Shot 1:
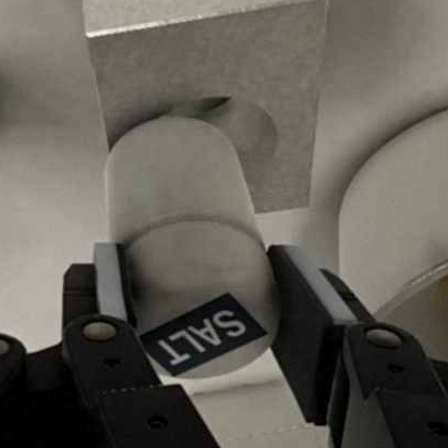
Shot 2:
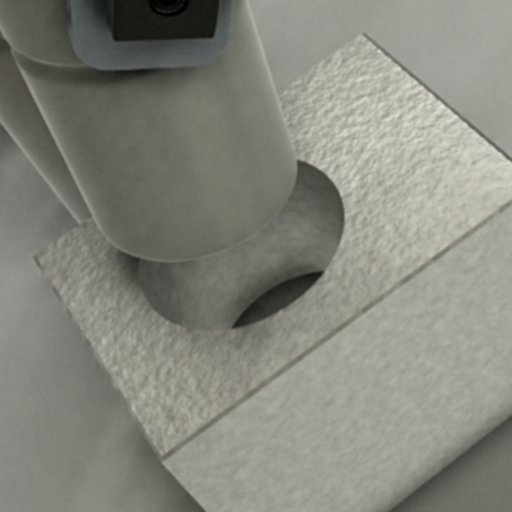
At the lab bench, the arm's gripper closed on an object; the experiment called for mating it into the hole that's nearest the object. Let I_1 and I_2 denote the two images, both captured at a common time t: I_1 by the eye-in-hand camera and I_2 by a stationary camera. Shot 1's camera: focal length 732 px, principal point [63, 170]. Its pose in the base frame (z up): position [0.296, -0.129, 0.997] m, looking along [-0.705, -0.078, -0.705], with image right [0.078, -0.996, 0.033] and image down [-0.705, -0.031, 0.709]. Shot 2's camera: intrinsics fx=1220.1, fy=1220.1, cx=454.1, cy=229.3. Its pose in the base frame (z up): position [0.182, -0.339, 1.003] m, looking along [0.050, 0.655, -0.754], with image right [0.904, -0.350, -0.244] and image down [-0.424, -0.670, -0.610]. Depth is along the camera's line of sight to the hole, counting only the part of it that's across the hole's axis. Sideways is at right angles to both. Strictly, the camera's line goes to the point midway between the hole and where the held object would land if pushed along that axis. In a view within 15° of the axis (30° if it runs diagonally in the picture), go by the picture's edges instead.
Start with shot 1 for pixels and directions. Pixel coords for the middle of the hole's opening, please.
[208, 149]

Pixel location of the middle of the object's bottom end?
[170, 167]

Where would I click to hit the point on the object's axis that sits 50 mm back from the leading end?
[193, 301]

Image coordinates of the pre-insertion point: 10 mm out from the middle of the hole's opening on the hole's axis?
[214, 174]

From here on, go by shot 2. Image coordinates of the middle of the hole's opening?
[240, 239]

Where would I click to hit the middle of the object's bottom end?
[199, 193]

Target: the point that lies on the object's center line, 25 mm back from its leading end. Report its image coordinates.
[156, 84]

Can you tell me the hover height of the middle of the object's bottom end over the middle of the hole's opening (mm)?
4.1 mm

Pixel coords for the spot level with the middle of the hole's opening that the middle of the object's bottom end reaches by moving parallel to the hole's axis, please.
[208, 207]

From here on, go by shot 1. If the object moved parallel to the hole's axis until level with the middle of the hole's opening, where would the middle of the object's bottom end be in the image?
[168, 157]

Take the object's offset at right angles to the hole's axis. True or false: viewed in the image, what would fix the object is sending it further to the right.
True

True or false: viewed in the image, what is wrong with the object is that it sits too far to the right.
False

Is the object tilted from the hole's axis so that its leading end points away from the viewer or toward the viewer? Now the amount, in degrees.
Away, 8°

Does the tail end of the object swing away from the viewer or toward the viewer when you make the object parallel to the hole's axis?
Away

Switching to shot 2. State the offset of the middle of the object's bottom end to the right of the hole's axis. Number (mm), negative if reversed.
-1.8

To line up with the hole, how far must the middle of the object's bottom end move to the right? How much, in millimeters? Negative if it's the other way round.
1.8
